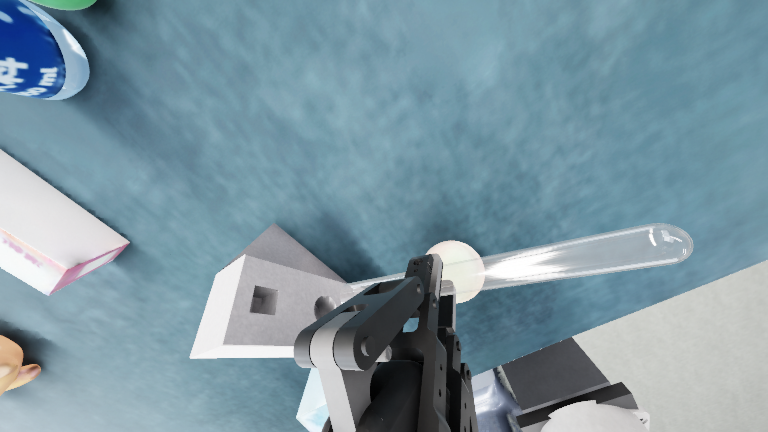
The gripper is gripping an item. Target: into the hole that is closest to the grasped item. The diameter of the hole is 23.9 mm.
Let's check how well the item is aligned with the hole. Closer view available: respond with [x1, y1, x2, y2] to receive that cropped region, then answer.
[280, 260, 380, 360]
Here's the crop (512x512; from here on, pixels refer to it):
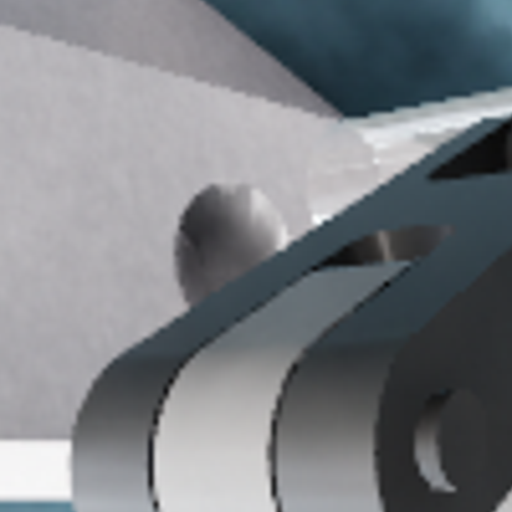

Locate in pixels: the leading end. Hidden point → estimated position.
[344, 185]

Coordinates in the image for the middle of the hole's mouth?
[236, 258]

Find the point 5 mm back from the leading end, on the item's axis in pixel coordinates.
[369, 181]

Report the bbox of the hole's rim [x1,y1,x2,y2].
[175, 181, 293, 339]

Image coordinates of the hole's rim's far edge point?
[288, 237]

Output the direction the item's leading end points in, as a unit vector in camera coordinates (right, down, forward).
[-0.86, 0.28, 0.43]

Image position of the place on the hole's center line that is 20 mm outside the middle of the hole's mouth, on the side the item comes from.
[325, 224]

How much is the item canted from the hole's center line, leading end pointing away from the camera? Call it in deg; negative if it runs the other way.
-3

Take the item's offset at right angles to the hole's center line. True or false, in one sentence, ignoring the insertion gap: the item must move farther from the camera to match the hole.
False, it must not move farther from the camera.

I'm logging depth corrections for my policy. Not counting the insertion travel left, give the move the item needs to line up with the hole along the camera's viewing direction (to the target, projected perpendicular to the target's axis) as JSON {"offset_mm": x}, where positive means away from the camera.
{"offset_mm": -13}

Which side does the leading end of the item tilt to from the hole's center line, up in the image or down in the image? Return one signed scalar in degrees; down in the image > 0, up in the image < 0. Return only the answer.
-9
